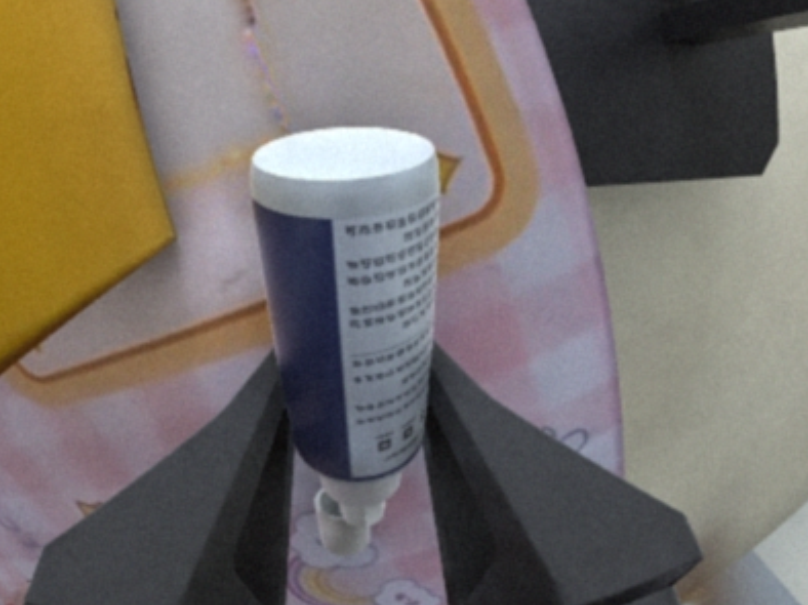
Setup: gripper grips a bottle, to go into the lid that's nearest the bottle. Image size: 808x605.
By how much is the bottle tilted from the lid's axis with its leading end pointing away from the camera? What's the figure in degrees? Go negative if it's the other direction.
+14

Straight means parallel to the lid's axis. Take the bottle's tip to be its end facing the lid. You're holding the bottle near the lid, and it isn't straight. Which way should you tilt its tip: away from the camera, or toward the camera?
toward

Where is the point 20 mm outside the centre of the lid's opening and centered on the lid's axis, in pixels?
(339, 457)

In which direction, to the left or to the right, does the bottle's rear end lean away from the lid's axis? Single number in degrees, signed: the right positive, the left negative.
-1

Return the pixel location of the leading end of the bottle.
(362, 509)

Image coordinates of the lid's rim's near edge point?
(343, 516)

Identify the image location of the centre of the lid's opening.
(342, 500)

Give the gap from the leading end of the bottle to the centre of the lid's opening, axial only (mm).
4.7 mm

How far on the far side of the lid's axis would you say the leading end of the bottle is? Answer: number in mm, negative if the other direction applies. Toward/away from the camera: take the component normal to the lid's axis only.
-9.0

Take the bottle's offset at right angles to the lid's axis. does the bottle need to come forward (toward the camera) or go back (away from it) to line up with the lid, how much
back, 9.0 mm

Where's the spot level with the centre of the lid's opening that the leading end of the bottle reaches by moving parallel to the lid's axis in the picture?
(363, 518)
